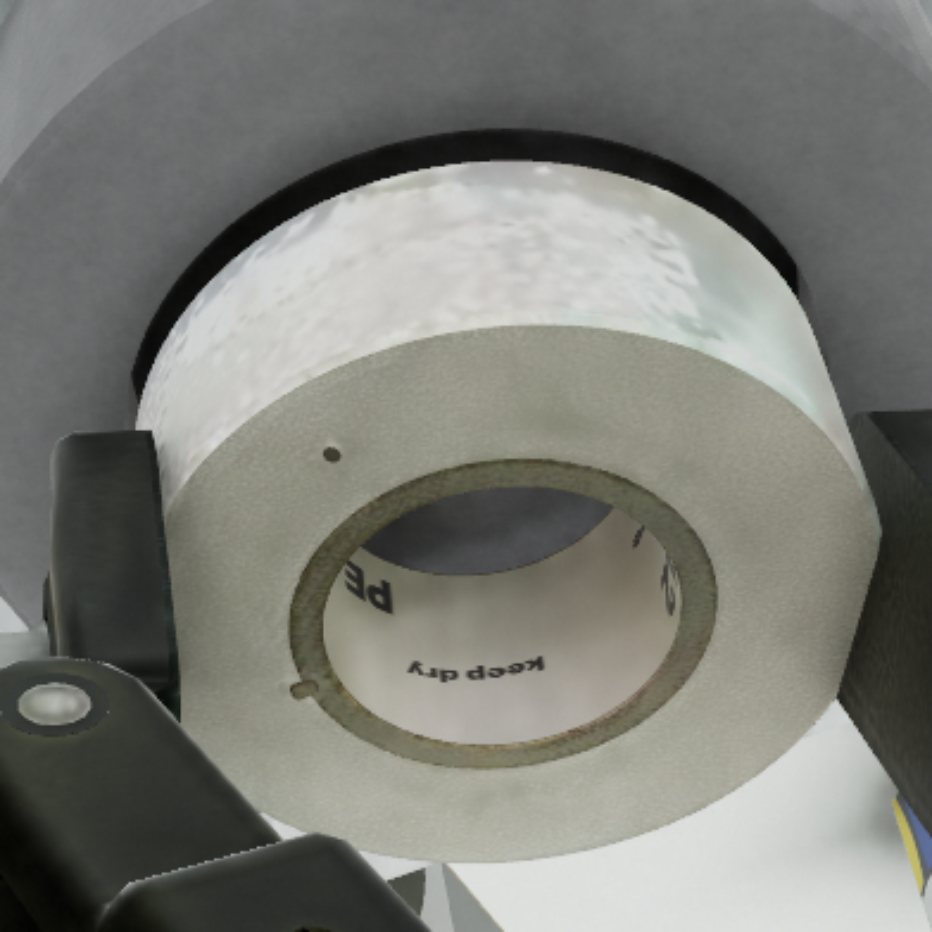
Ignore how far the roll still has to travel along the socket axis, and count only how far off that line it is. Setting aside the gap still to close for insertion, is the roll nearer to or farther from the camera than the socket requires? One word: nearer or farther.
nearer
